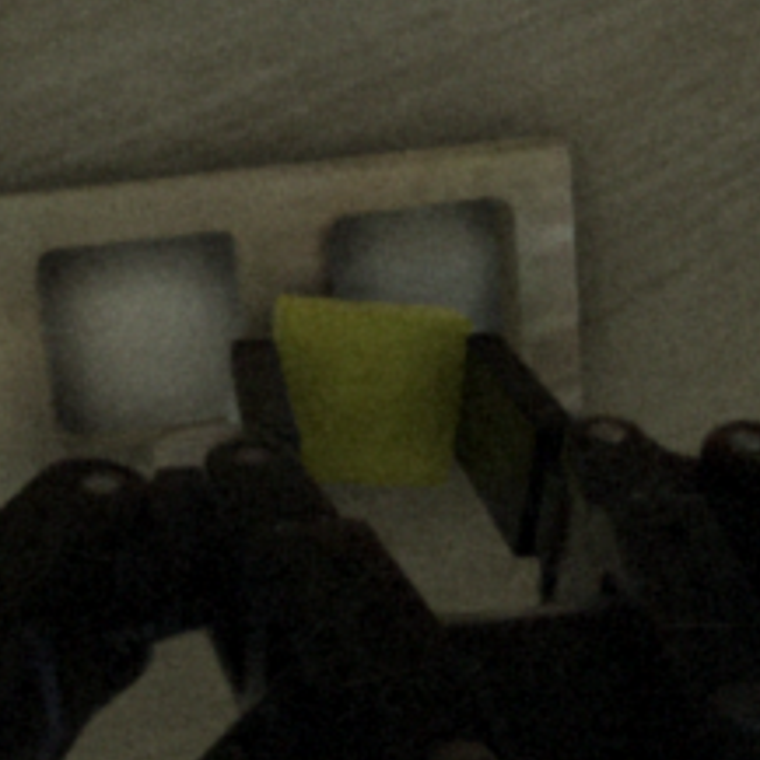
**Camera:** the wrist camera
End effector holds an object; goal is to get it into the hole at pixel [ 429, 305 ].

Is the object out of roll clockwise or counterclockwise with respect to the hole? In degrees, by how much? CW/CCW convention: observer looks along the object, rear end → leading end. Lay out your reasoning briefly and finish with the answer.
Across its leading end, its midline runs from [266, 377] to [443, 388]
Matched to the hole, that would run from [265, 394] to [444, 371]
So it's rolled about 11° clockwise
Answer: clockwise, 11°
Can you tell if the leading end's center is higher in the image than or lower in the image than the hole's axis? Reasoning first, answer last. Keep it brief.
Leading end at [356, 383], hole at [429, 305]
Gap along the axis ≈ 5.5 mm
Pushed straight in, it lands at [348, 375]
Its miss has a component of 67.5 px down in the image
Scale that way ≈ 5.49 px/mm
Offset = 67.5 / 5.49 = 12.3 mm
Answer: lower
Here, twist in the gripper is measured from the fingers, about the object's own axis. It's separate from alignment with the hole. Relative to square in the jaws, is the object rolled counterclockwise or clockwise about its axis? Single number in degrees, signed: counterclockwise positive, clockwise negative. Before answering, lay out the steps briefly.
Across its leading end, its midline runs from [266, 377] to [443, 388]
Square in the fingers, that would run from [265, 386] to [444, 379]
So it's rolled about 6° clockwise
Answer: -6
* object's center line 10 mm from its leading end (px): [369, 401]
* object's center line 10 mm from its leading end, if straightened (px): [372, 398]
